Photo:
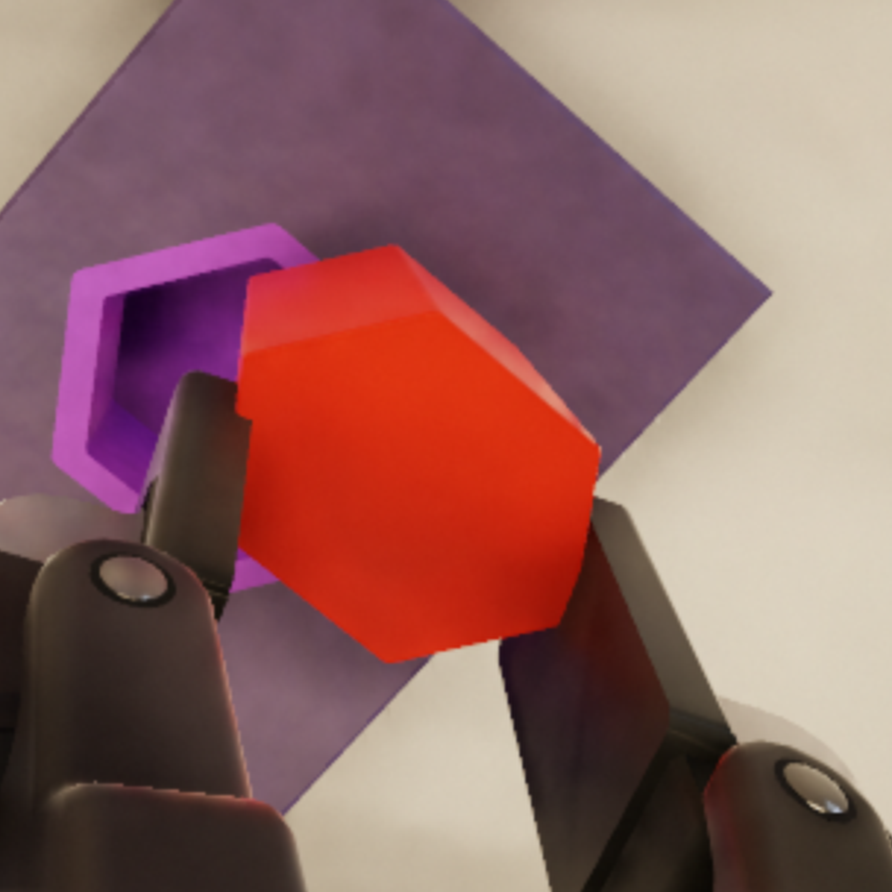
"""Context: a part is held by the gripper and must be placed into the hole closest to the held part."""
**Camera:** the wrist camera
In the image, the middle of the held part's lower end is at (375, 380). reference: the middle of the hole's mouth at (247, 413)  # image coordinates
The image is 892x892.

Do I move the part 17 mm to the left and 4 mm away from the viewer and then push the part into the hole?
Yes. It's already straight, so go ahead.

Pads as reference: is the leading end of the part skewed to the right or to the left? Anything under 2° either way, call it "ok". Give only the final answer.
ok

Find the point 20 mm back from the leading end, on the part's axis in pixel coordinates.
(391, 429)

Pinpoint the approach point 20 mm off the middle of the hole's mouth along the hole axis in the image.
(240, 467)

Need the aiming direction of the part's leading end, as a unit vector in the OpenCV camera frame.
[-0.04, -0.17, 0.98]

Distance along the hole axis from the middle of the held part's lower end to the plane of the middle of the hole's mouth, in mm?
2 mm

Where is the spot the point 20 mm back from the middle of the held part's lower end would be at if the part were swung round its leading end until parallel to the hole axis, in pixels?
(387, 430)

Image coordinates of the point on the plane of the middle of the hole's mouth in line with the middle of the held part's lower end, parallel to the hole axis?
(374, 375)
